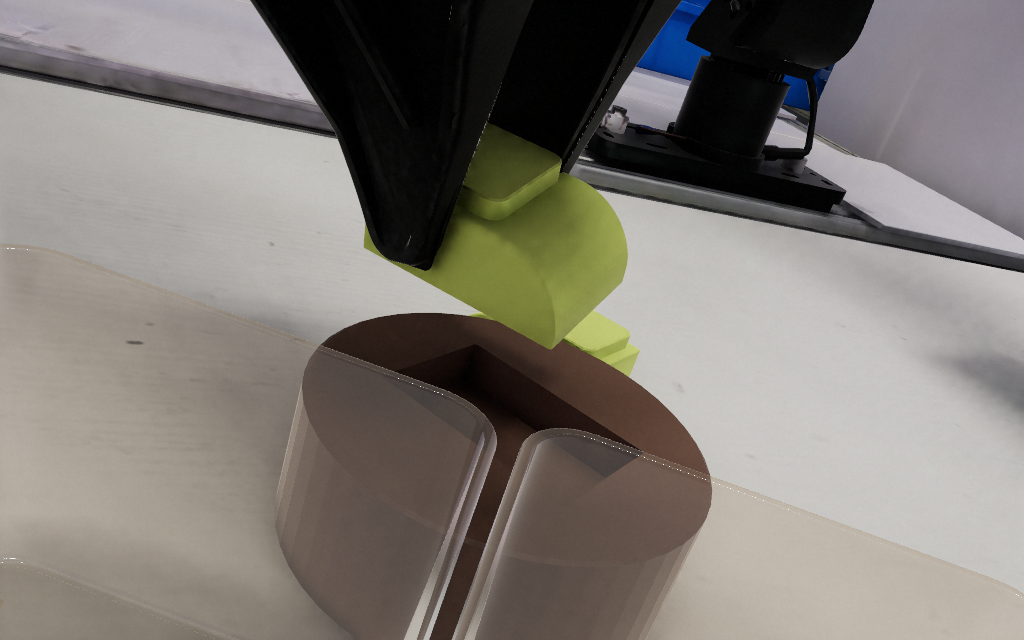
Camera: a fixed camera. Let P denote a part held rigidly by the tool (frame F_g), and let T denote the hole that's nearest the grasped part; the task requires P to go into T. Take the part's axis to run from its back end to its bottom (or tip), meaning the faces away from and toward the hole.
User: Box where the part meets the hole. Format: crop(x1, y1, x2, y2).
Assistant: crop(90, 70, 630, 610)
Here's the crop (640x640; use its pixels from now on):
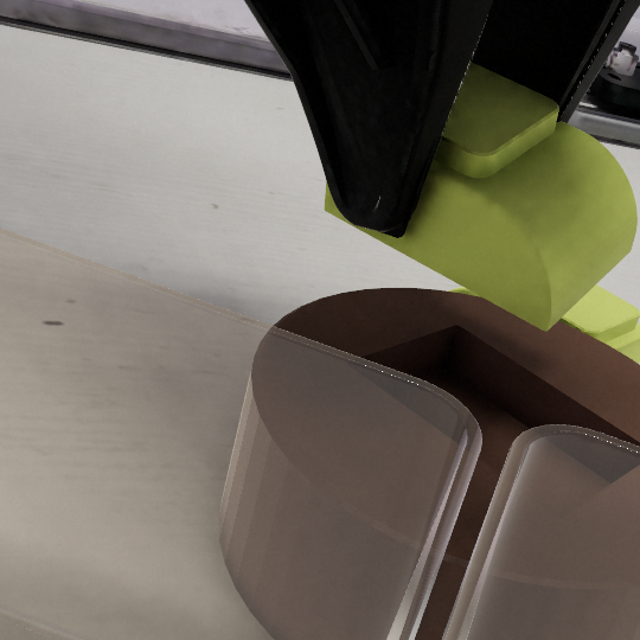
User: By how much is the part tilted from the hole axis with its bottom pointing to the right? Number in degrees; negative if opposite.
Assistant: +5
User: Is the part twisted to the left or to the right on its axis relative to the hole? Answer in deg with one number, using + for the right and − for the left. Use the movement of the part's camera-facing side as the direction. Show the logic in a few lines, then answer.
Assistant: Across its bottom, its midline runs from (376, 177) to (591, 289)
Matched to the hole, that would run from (387, 171) to (581, 297)
So it's rolled about 8° to the right
=> +8
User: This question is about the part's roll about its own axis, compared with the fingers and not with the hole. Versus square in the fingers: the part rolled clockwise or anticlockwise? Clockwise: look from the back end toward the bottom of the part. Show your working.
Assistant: Across its bottom, its midline runs from (376, 177) to (591, 289)
Square in the fingers, that would run from (394, 169) to (575, 301)
So it's rolled about 12° anticlockwise
=> anticlockwise
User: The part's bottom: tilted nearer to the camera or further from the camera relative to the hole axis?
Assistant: further
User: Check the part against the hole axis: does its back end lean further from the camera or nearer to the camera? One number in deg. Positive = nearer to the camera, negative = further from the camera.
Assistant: +14
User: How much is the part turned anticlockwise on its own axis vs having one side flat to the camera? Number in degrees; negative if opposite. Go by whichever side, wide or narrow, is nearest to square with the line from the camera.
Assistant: -27
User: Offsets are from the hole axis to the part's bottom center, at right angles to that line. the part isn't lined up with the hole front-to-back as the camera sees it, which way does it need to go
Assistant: forward, toward the camera
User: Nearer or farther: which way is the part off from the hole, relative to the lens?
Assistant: Farther
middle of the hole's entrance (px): (502, 408)
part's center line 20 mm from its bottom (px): (498, 137)
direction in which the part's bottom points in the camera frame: [-0.17, 0.77, 0.62]
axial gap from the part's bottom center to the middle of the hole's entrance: 24.8 mm
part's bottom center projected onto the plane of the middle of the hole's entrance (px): (443, 345)
